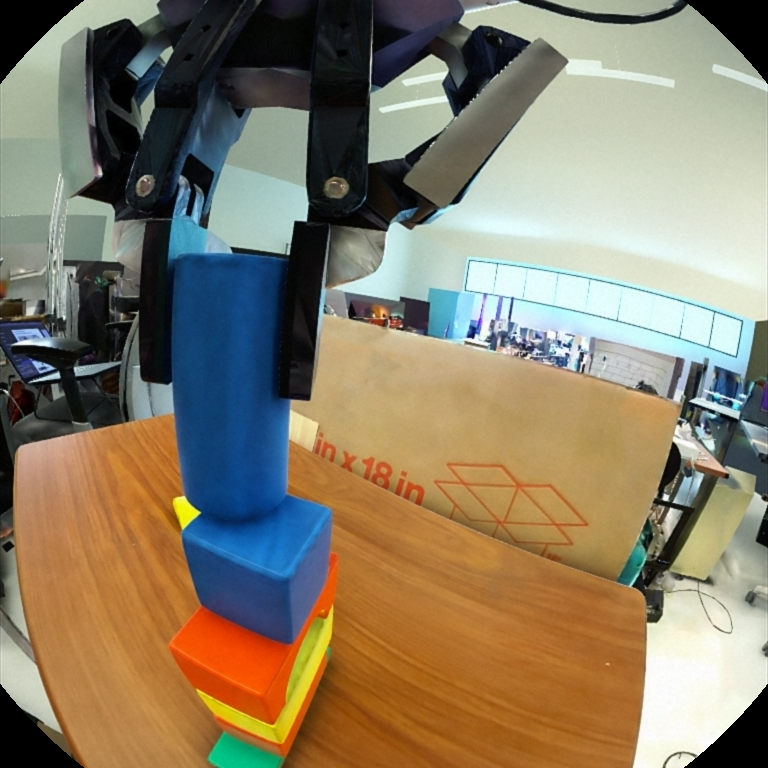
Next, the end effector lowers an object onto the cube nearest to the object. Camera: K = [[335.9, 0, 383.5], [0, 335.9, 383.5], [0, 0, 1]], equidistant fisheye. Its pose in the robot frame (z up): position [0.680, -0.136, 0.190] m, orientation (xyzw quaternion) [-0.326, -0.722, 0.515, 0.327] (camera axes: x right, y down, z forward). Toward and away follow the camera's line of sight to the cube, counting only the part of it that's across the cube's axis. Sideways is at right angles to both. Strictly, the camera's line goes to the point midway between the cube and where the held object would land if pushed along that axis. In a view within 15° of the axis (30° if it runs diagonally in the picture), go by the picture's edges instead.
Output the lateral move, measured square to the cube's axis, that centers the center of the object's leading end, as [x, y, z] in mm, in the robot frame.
[2.6, 14.9, 0.0]

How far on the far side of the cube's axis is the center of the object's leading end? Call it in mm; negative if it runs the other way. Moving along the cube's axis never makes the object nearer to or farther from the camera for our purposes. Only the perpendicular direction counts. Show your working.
Leading end at [235, 486], cube at [258, 519]
Gap along the axis ≈ 0.7 mm
Pushed straight on, it lands at [235, 488]
Its miss has a component of 31.3 px to the far side
Scale that way ≈ 2.23 px/mm
Offset = 31.3 / 2.23 = 14.0 mm
Answer: 14.0

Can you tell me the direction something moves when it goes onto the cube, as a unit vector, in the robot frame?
[0.00, 0.00, -1.00]

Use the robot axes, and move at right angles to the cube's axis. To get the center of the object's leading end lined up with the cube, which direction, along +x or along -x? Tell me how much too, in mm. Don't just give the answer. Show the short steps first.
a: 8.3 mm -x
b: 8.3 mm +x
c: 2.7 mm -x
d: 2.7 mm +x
Move right ≈ 5.6 mm, along [-0.85, 0.53, 0.00]
Move to the far side ≈ -14.0 mm, along [-0.53, -0.85, 0.00]
x: 5.6 × -0.85 + -14.0 × -0.53 = 2.7 mm
Answer: d

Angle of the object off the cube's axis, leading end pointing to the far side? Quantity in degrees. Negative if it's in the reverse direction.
1

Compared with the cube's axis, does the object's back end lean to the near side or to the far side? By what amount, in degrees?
near side, 1°
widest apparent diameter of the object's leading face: 104 px
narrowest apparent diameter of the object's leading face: 62 px
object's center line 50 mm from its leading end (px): [235, 301]
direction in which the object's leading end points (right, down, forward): [-0.14, 0.95, 0.28]
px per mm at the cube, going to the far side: 2.5
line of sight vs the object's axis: 55°
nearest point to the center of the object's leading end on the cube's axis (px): [258, 517]
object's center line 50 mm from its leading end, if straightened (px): [235, 301]
